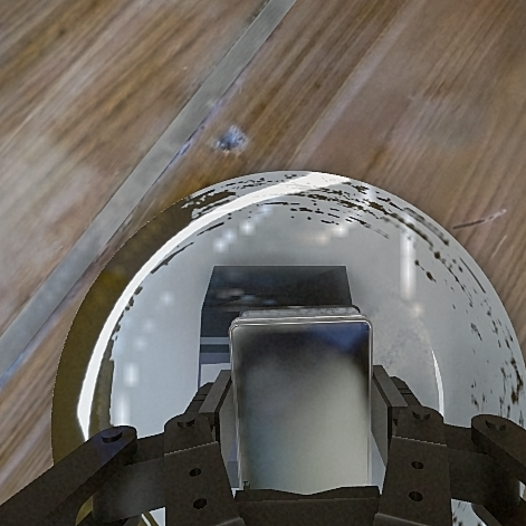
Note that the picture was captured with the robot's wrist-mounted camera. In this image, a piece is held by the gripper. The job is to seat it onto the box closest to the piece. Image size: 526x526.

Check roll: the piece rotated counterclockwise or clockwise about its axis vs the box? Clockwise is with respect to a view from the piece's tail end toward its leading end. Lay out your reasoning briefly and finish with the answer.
Across its leading end, its midline runs from (244, 387) to (359, 384)
Matched to the box, that would run from (244, 386) to (359, 385)
So it's rolled about 2° counterclockwise
Answer: counterclockwise

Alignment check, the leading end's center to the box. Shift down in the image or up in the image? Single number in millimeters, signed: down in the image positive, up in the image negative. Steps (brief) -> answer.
Leading end at (302, 385), box at (276, 394)
Gap along the axis ≈ 20.9 mm
Pushed straight on, it lands at (301, 377)
Its miss has a component of 16.7 px up in the image
Scale that way ≈ 2.15 px/mm
Offset = 16.7 / 2.15 = 7.8 mm
Answer: +7.8

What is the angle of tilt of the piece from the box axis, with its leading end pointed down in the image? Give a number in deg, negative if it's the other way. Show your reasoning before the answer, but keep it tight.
Leading end at (302, 385)
20 mm back along its center line: (303, 415)
If it were straight, that would be at (302, 395)
The difference has a component of 20.7 px down in the image
At about 2.82 px/mm, that's 20.7 / 2.82 = 7.3 mm
Its tail end leans asin(7.3 / 20) = 21° that way, so its leading end points up in the image
Answer: -21

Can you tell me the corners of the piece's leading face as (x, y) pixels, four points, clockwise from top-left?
(239, 307), (360, 303), (359, 457), (248, 461)

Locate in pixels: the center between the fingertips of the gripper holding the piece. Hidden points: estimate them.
(302, 393)

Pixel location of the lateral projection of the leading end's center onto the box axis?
(273, 404)
